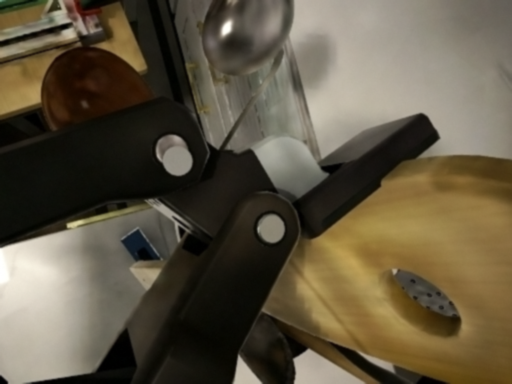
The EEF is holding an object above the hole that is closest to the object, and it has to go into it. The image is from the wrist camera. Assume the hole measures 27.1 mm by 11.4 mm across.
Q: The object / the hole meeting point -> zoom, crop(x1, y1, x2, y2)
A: crop(100, 220, 200, 320)
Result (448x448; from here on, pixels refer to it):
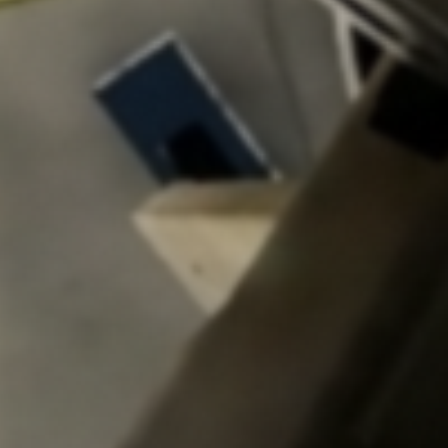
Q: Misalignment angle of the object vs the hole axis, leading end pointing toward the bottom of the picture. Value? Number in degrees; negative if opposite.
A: +8
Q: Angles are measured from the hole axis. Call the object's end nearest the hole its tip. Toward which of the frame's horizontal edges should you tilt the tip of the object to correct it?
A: Toward the top edge
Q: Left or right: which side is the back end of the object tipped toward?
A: Right
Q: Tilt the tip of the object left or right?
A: Right
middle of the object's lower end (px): [190, 252]
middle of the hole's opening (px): [211, 177]
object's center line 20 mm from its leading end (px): [220, 252]
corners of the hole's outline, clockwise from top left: [157, 147], [197, 118], [264, 208], [224, 237]
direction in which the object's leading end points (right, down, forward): [-0.49, 0.18, 0.85]
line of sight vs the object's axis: 14°
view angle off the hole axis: 6°
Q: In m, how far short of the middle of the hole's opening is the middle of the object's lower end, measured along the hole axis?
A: Unclear when looking along the axis: about 0.095 to 0.141 m. A side view would settle it.
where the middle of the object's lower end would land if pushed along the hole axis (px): [187, 174]
